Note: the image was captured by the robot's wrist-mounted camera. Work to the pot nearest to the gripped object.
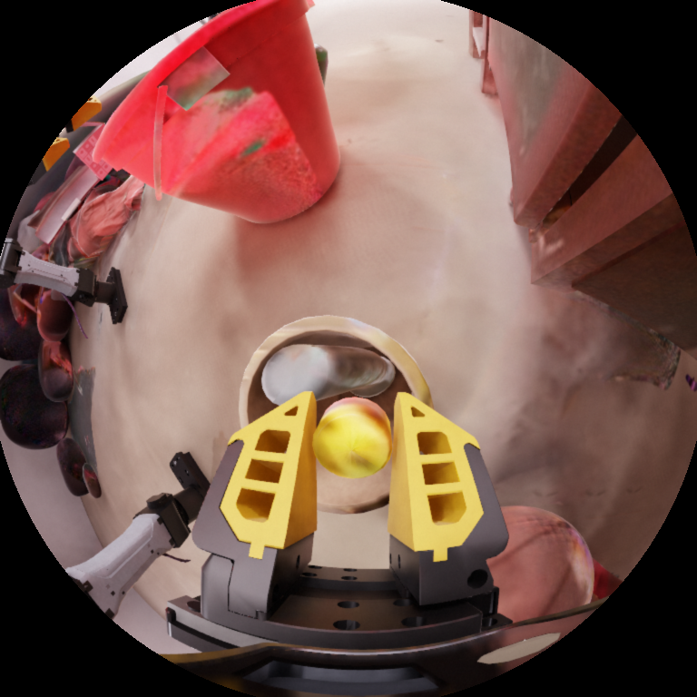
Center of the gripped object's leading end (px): (355, 430)
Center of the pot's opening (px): (322, 426)
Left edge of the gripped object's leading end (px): (320, 429)
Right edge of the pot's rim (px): (420, 433)
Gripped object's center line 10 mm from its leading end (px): (353, 441)
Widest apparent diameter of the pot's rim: 184 px
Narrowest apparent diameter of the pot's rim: 164 px
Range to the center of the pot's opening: 14.7 cm
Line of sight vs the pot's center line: 28 deg
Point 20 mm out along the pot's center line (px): (307, 437)
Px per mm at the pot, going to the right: 1.6
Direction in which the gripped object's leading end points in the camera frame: [0.11, -0.15, 0.98]
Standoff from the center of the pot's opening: 28.6 mm
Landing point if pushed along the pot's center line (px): (368, 413)
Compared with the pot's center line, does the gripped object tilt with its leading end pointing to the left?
Yes
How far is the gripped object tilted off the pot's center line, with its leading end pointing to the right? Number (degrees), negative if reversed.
-10
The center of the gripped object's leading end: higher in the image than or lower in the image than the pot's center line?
Higher
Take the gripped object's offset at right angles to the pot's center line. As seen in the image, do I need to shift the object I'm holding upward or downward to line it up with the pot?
downward
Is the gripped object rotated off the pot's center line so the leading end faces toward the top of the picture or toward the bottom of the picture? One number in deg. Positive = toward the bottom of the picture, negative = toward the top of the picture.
-8
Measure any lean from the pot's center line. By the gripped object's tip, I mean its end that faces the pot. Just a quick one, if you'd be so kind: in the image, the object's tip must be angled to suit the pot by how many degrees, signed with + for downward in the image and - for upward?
+8°
